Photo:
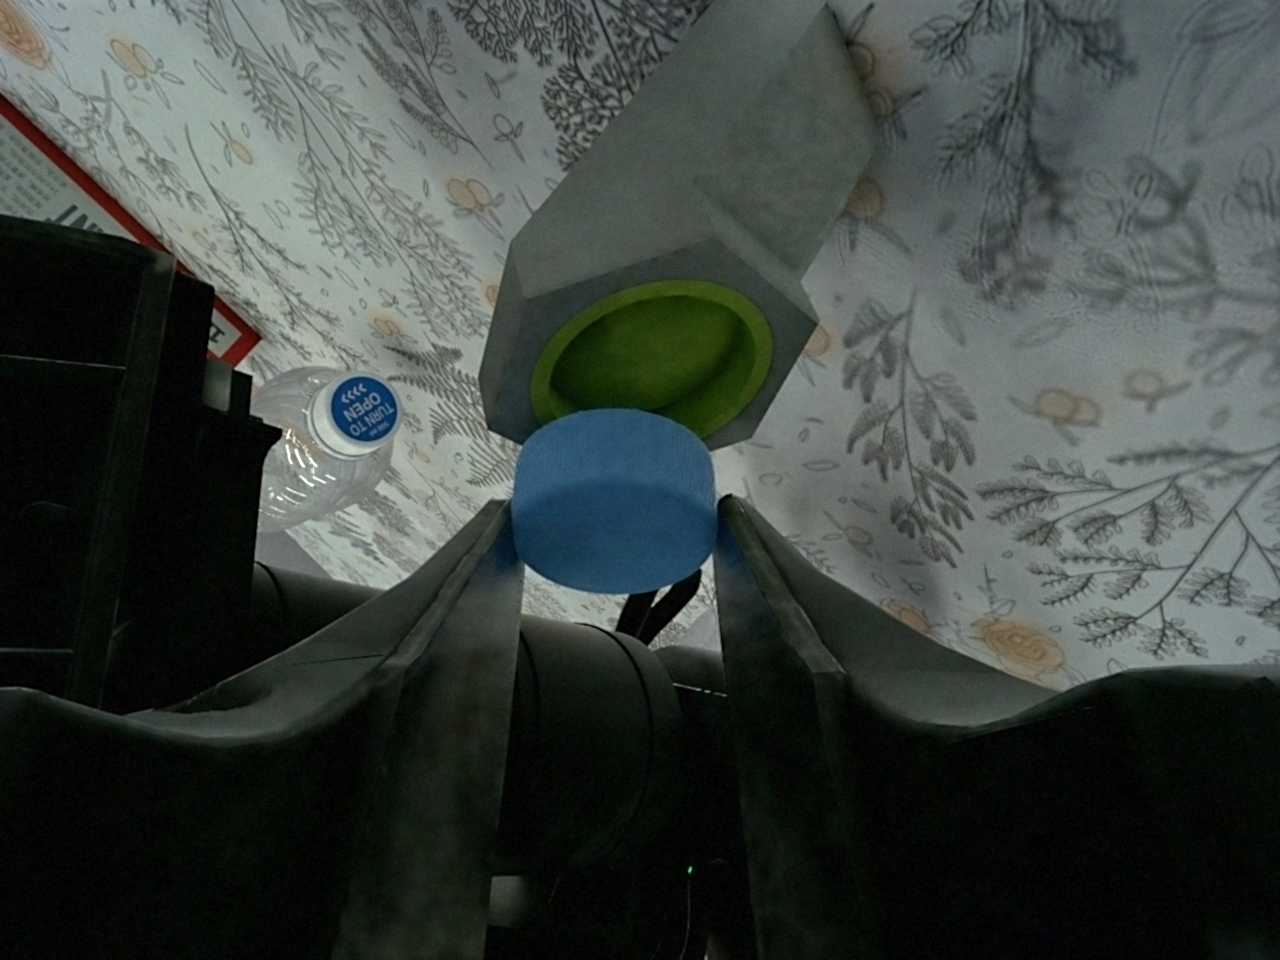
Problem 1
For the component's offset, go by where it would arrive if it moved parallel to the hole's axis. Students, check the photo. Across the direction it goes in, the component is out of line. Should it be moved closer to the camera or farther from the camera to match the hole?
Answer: Closer
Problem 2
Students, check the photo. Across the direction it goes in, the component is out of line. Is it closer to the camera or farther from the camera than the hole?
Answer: Farther
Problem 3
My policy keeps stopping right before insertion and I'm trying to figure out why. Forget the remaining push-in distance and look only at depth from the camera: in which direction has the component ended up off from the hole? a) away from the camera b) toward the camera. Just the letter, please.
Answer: a
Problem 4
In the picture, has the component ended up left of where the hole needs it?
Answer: Yes
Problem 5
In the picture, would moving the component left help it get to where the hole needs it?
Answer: No
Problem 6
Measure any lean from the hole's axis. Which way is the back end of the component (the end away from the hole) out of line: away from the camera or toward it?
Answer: Toward it
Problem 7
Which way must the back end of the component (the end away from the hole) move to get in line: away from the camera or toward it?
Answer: Away from the camera
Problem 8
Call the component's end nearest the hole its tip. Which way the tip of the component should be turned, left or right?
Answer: It should be turned to the left.
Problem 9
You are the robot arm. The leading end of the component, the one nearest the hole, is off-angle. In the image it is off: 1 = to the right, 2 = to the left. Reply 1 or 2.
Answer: 1
